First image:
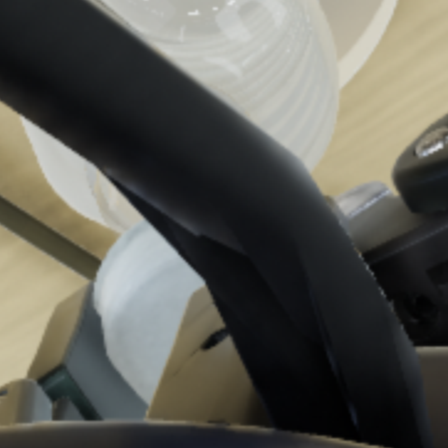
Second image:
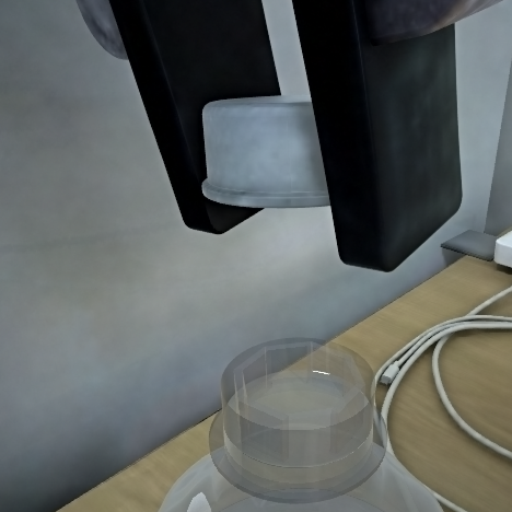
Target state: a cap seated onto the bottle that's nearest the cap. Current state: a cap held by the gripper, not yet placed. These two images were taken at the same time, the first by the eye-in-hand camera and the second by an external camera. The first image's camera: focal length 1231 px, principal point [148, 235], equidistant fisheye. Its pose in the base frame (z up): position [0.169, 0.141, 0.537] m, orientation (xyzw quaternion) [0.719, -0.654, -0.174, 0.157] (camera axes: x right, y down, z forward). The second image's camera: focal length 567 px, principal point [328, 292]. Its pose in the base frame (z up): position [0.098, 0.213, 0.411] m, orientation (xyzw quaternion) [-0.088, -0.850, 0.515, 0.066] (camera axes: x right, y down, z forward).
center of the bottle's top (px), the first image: [172, 191]
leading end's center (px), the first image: [196, 296]
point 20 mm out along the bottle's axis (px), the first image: [168, 248]
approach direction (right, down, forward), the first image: [0.04, -0.45, 0.89]
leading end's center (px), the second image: [303, 186]
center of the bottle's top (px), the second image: [298, 376]
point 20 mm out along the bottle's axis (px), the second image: [298, 265]
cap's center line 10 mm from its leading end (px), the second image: [299, 114]
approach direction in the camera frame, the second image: [-0.02, 0.89, 0.46]
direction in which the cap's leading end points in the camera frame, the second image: [0.04, 0.93, 0.36]
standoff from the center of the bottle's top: 30.7 mm
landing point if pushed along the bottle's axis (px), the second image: [303, 361]
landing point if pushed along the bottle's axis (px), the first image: [197, 202]
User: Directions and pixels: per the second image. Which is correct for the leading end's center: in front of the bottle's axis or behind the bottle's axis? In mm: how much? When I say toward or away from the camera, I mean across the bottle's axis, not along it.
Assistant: behind, 4.5 mm
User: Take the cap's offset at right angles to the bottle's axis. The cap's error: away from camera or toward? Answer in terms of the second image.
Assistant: Away from the camera.
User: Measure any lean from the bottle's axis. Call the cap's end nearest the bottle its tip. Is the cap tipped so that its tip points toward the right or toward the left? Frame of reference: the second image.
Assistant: Its tip points toward the right.
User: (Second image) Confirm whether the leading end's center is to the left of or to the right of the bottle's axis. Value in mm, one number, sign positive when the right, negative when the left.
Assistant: 0.8
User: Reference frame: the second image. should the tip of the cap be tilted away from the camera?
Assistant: yes
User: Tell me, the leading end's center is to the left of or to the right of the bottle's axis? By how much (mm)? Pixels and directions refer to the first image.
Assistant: right, 4.2 mm
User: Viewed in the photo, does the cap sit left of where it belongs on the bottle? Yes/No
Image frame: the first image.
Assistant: No
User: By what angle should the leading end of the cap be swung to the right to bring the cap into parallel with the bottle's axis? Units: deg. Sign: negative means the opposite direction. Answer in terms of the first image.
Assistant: 7
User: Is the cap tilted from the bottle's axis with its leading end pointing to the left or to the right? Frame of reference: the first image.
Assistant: left
